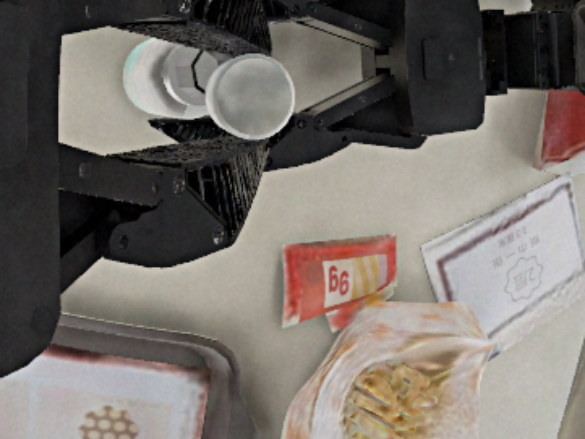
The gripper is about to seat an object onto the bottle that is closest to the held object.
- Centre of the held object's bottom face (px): (242, 96)
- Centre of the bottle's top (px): (217, 71)
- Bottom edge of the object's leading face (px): (244, 134)
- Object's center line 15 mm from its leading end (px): (249, 96)
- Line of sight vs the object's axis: 9°
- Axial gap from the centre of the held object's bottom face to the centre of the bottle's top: 14.8 mm
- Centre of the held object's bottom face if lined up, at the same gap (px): (231, 69)
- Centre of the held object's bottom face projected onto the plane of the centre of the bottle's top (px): (228, 95)
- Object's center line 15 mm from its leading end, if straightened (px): (258, 96)
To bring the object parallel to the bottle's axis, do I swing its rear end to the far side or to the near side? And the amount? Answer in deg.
13° to the far side
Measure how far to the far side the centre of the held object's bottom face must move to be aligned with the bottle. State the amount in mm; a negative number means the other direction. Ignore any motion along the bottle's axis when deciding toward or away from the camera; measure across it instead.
-4.0
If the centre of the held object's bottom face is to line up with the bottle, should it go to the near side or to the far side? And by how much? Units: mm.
4.0 mm to the near side
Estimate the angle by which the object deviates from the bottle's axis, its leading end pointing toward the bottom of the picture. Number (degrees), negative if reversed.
+1
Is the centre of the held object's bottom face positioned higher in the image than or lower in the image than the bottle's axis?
Lower
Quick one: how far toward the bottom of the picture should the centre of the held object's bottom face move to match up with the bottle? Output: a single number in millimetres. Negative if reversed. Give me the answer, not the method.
-9.3
